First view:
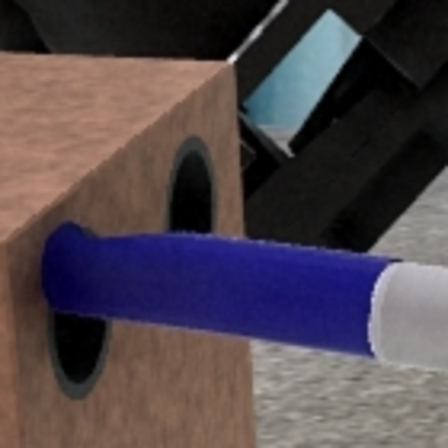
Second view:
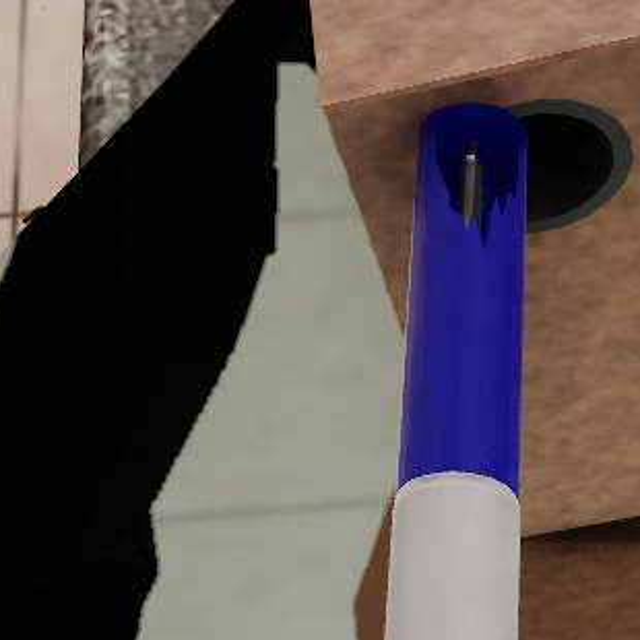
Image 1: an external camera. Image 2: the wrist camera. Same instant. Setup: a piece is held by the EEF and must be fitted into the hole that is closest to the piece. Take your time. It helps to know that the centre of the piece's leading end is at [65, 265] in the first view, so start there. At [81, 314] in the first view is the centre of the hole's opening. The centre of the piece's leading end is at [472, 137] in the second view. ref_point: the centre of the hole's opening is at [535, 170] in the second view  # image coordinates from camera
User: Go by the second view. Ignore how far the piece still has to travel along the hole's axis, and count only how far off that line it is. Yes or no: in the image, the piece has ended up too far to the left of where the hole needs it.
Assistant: Yes

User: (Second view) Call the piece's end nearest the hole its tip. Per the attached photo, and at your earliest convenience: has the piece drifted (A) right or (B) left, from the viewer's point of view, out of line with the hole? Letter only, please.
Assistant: B

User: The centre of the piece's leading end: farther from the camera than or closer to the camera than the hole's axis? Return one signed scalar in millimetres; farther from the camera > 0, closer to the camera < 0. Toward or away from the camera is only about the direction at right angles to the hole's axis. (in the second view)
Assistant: -7.3

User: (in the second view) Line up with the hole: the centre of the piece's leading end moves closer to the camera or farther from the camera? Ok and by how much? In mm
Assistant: 7.3 mm farther

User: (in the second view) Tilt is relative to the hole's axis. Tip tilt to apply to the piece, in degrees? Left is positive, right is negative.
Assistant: +9°

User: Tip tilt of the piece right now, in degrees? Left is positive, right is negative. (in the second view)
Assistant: -9°

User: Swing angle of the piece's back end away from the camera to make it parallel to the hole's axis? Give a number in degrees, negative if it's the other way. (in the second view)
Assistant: -1
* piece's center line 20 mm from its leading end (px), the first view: [231, 286]
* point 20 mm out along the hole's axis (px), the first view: [253, 326]
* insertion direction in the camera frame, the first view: [-0.97, -0.09, 0.24]
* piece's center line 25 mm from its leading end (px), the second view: [463, 363]
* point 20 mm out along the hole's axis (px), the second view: [566, 337]
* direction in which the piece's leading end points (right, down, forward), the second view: [0.05, -0.88, 0.47]
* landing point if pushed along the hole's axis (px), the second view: [471, 129]
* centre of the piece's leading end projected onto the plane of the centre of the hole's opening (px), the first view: [57, 264]
